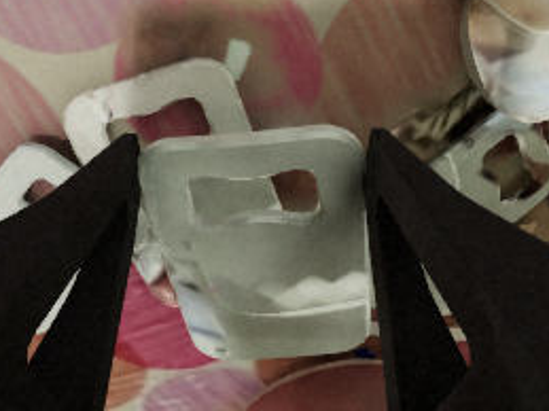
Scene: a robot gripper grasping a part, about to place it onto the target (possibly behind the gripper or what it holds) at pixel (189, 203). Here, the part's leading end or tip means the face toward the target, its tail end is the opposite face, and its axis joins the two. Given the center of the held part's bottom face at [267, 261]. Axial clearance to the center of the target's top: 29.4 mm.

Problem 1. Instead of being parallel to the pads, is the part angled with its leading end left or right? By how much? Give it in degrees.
Can't tell exactly from this view: somewhere between 8 degrees left and 20 degrees right. A closer look or another angle would help.
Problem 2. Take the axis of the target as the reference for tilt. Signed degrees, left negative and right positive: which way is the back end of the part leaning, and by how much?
-12°
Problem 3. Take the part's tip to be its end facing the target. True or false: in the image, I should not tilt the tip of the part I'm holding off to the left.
False
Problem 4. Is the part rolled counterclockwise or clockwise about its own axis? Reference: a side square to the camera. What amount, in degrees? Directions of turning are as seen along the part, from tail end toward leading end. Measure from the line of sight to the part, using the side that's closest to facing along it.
7 degrees counterclockwise
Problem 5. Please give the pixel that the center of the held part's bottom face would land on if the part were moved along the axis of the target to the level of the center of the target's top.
[249, 200]
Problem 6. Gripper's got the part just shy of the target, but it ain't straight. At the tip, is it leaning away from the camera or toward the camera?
Toward
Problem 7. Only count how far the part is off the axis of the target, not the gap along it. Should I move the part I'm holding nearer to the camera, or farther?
I should move it nearer.
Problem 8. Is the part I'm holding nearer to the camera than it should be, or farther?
It's farther than it should be.
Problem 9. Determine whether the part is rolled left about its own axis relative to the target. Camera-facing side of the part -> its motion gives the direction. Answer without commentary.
no
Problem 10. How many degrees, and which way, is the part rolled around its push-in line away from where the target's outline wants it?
10° clockwise.
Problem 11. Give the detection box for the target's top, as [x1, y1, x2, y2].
[65, 65, 300, 307]
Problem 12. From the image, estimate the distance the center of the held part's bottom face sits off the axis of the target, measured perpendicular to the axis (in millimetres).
17.3
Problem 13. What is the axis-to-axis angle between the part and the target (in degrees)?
13
